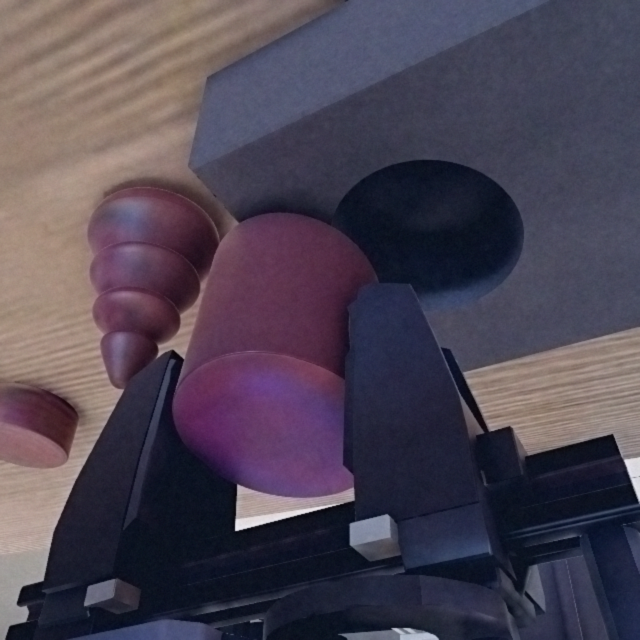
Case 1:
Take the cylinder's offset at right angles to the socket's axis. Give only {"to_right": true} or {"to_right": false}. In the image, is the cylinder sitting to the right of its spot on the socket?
{"to_right": false}

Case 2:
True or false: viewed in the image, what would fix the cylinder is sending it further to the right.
True

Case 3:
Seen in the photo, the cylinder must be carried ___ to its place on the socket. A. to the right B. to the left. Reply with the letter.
A

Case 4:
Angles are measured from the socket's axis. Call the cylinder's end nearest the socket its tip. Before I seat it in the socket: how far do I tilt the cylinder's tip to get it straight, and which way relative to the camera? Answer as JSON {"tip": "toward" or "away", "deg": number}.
{"tip": "toward", "deg": 10}

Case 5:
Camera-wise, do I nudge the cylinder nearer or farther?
nearer

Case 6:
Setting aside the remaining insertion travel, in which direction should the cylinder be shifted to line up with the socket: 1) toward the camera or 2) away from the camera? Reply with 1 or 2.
1
